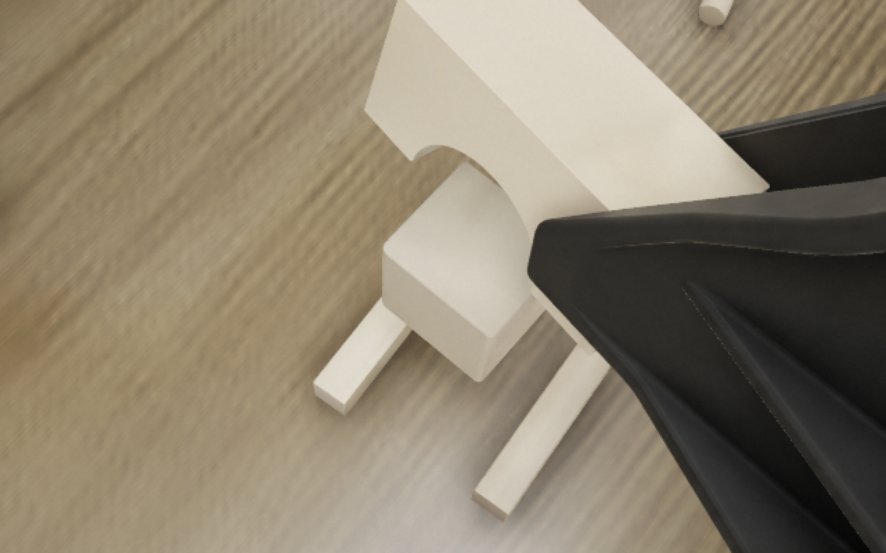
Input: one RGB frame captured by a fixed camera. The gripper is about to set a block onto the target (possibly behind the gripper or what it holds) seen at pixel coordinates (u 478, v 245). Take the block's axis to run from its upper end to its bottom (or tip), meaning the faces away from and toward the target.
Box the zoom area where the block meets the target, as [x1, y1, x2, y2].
[260, 0, 800, 540]
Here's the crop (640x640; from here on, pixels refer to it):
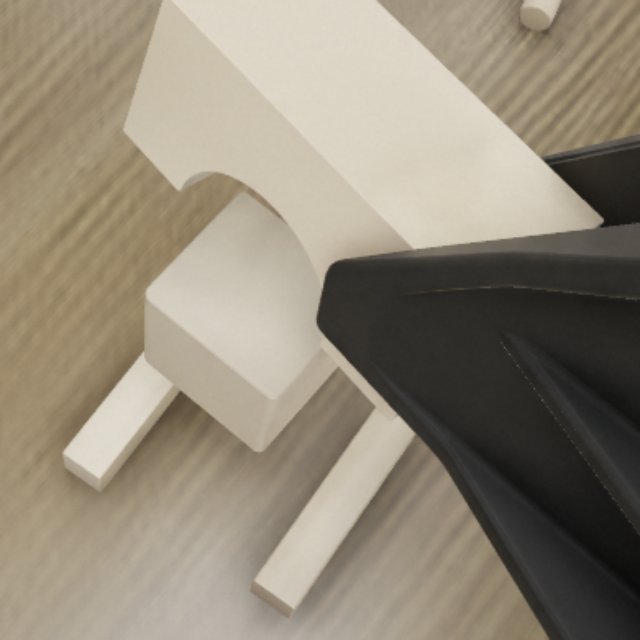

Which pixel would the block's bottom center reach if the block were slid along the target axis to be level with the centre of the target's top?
[296, 304]

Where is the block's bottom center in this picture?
[316, 231]

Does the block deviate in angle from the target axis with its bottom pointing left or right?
Left

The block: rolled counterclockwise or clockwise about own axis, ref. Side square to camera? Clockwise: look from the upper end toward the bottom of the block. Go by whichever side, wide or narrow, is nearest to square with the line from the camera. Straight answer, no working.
Clockwise

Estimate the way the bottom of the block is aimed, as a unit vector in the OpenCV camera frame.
[-0.26, 0.54, 0.80]

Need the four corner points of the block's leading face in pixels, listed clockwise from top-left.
[121, 130], [253, 69], [511, 333], [389, 423]

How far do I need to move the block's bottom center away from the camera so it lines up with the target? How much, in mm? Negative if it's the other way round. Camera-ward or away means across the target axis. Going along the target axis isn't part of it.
+0.8

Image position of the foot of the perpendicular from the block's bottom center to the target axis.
[273, 217]

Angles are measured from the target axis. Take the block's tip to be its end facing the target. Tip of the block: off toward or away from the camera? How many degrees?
Toward, 12°

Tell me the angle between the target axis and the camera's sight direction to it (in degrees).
26°

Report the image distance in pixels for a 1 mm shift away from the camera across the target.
5.1

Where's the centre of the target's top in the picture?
[258, 291]

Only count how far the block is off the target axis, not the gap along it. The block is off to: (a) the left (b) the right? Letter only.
b

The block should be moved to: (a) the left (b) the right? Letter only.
a

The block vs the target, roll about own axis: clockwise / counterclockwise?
Clockwise

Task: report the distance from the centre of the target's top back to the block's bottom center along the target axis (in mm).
26.8 mm

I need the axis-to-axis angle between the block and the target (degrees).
15°
